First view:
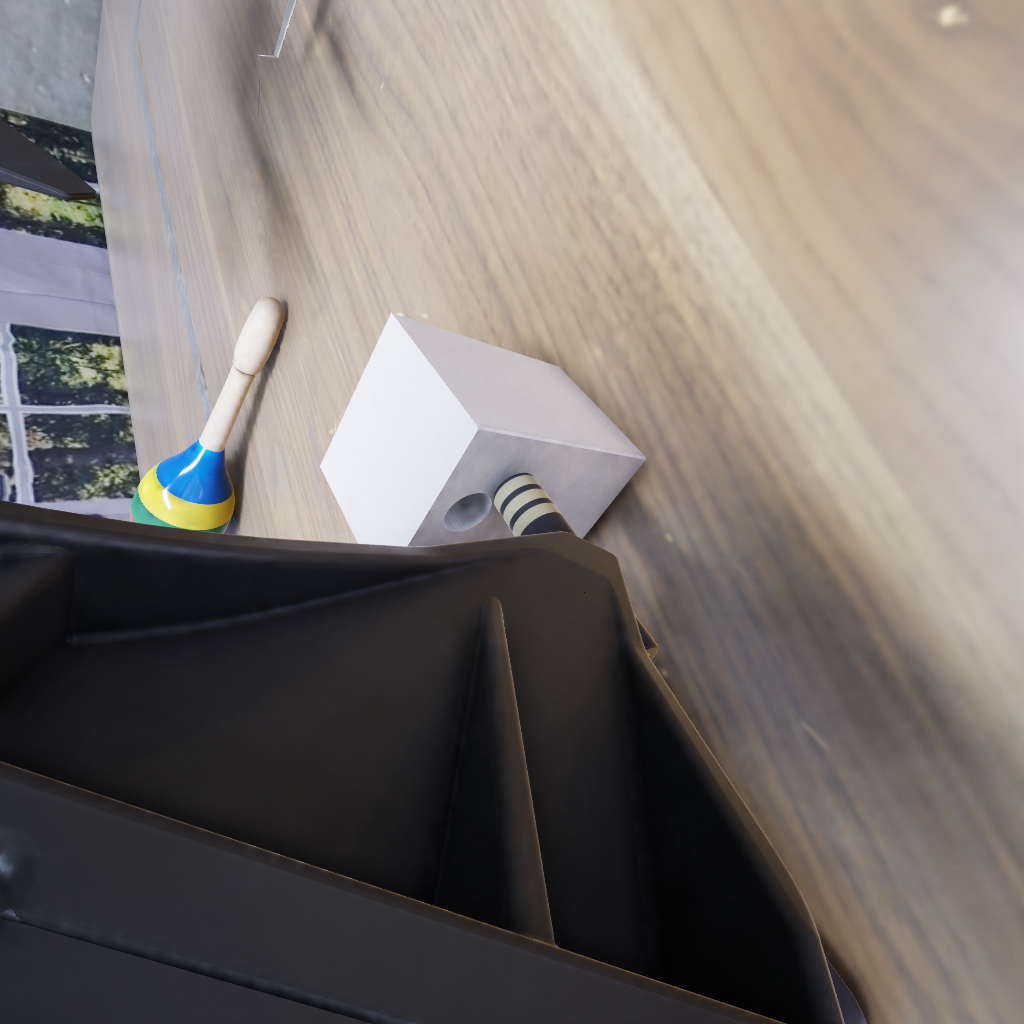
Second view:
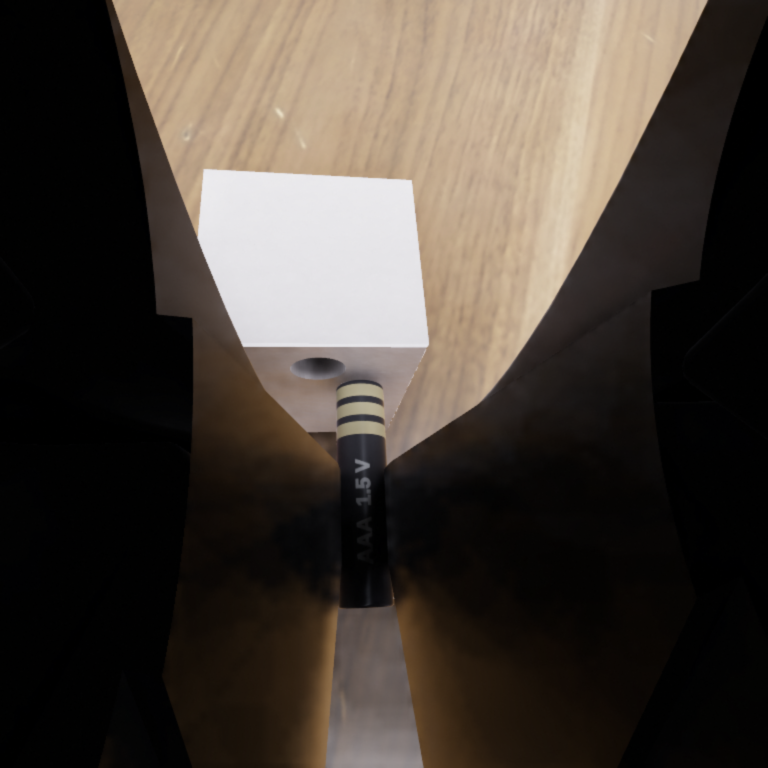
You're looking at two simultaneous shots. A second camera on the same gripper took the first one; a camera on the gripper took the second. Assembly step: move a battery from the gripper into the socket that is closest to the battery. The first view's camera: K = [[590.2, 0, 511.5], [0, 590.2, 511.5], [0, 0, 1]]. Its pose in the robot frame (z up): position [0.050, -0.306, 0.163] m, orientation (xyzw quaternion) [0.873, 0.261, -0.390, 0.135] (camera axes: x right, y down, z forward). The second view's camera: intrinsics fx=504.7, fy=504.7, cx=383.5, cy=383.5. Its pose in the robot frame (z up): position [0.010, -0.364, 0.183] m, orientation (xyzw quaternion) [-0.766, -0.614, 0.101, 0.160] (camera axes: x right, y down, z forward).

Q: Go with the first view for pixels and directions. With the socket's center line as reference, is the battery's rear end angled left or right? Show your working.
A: Leading end at (511, 486)
10 mm back along its center line: (534, 520)
If it were straight, that would be at (535, 519)
The difference has a component of 1.4 px left
At about 4.97 px/mm, that's 1.4 / 4.97 = 0.3 mm
Its rear end leans asin(0.3 / 10) = 2° that way, so its leading end points right
Answer: left
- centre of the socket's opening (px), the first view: (468, 512)
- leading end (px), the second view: (359, 384)
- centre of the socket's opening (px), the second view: (318, 369)
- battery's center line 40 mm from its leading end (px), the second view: (365, 581)
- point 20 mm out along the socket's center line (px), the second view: (319, 465)
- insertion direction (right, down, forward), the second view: [-0.06, -0.93, 0.37]
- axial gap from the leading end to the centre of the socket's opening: 1.1 mm
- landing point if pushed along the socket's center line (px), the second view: (359, 379)
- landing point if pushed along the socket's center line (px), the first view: (508, 483)
